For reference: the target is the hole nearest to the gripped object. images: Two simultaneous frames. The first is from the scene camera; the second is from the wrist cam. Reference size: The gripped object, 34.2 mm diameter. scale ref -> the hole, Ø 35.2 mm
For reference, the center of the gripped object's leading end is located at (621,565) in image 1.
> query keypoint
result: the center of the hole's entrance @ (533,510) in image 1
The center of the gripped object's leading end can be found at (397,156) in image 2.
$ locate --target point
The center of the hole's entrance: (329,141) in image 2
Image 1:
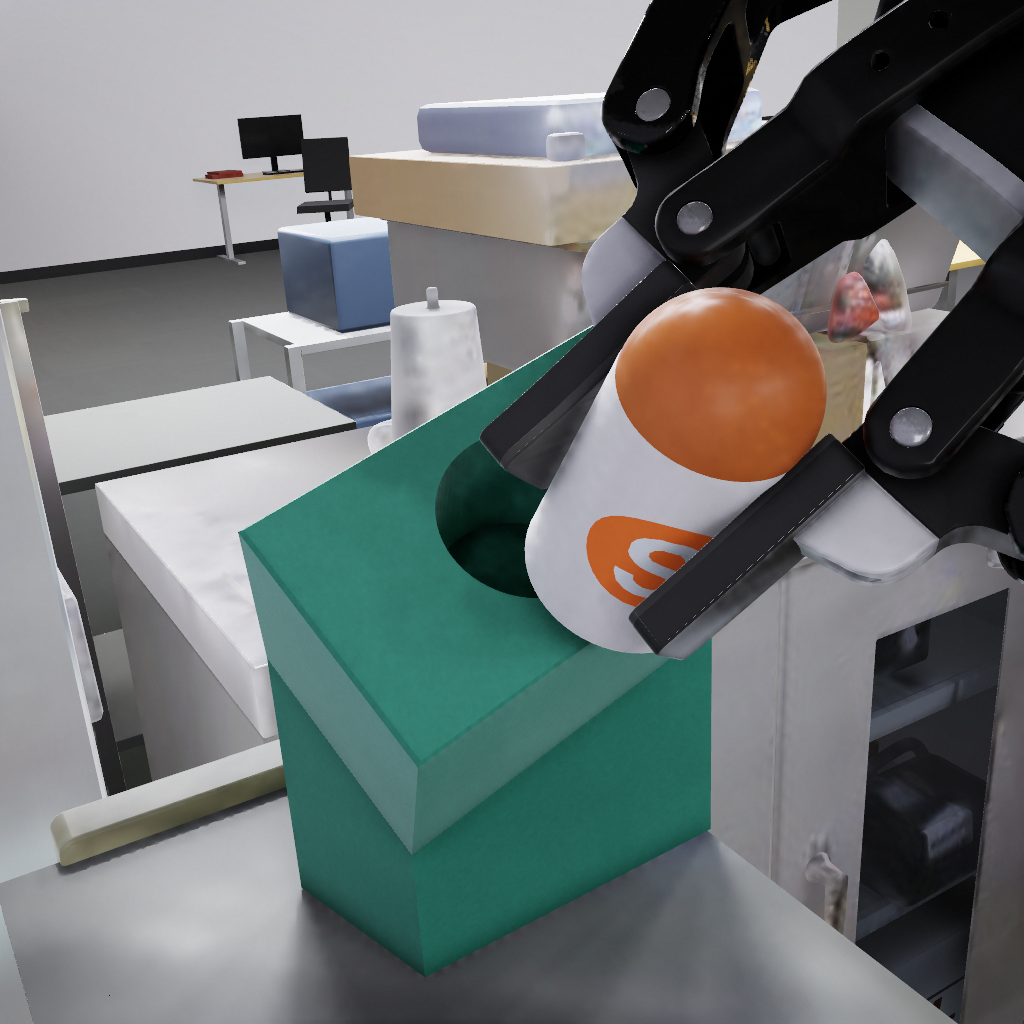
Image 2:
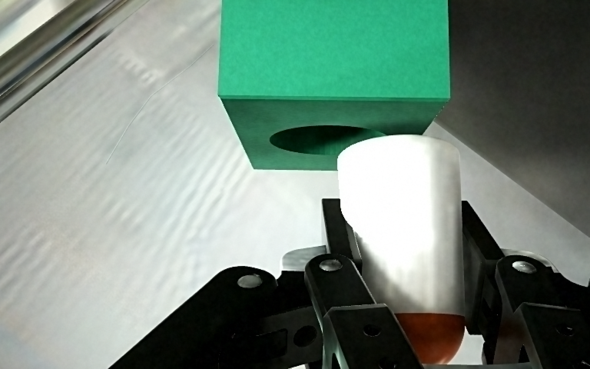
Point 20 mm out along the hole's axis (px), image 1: (546,447)
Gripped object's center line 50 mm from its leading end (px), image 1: (729,372)
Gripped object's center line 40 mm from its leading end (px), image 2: (405,298)
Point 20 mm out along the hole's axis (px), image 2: (328,209)
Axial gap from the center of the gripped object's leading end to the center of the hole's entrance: 5 mm
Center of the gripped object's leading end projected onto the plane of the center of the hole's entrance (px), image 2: (397,140)
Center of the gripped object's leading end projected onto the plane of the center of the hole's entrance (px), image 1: (616,578)
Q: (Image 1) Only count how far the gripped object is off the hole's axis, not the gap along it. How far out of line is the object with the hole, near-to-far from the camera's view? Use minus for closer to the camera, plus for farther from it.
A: -9 mm
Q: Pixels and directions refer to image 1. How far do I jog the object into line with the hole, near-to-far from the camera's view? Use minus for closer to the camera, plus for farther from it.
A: +9 mm
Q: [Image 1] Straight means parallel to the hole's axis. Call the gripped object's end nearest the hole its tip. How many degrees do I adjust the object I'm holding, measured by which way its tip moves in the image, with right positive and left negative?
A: 6°
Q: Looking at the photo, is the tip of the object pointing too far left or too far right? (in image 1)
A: It's pointing too far left.
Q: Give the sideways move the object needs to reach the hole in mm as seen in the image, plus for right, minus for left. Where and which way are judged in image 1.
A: -17 mm
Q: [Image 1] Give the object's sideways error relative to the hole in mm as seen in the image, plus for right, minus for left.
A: +17 mm
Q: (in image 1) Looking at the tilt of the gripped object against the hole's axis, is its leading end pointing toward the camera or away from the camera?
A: Toward
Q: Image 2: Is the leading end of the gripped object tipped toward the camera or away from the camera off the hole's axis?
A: Away
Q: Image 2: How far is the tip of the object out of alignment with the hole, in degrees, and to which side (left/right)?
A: 2 degrees, left
